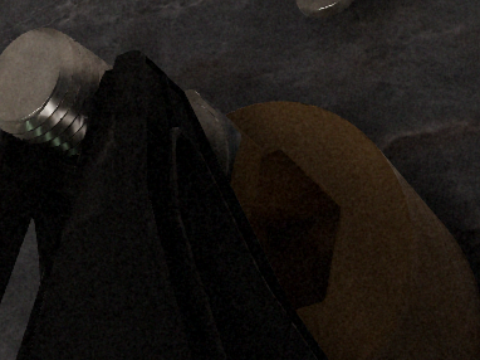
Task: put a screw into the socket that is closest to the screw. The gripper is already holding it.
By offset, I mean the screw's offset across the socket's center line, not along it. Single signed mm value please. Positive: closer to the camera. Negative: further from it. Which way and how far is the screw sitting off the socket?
-8.4
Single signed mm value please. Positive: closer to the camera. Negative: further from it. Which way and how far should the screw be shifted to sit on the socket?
8.4
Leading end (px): (197, 179)
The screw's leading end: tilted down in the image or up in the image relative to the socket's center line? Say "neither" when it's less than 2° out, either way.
Up
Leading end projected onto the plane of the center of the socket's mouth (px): (229, 204)
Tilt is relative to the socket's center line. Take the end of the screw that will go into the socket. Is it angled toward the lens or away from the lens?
Away from the lens
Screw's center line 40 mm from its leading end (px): (63, 98)
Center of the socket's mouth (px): (261, 231)
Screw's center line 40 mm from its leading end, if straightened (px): (65, 73)
